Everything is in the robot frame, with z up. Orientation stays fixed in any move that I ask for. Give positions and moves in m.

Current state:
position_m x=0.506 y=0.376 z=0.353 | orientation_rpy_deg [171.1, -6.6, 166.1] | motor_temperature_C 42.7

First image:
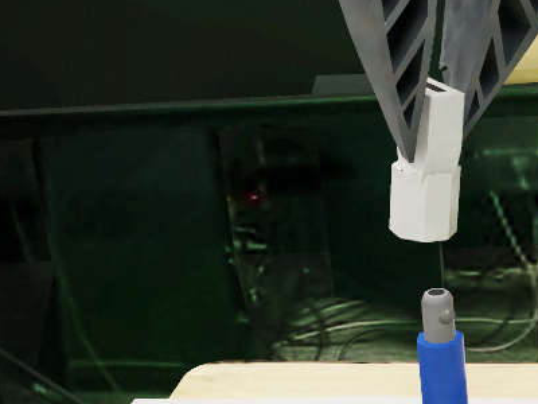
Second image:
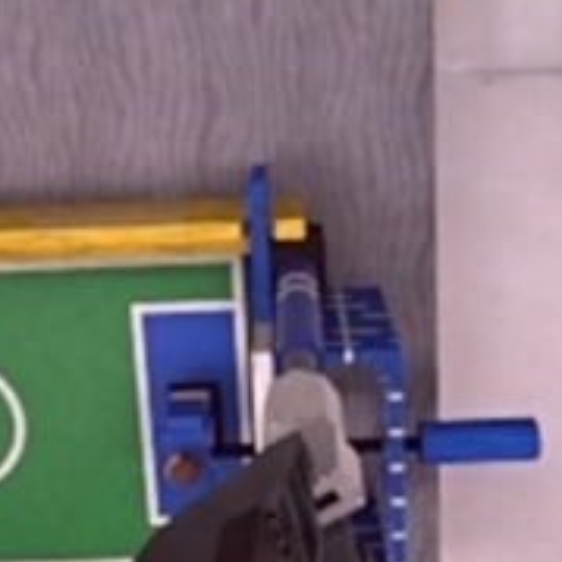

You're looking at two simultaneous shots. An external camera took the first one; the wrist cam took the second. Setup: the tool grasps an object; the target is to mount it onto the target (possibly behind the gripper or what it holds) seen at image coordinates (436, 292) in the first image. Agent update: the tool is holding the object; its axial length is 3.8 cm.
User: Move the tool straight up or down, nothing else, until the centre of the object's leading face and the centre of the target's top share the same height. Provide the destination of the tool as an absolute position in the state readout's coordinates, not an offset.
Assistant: x=0.506 y=0.376 z=0.336
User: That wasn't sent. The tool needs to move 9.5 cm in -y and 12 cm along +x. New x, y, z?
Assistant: x=0.626 y=0.281 z=0.353
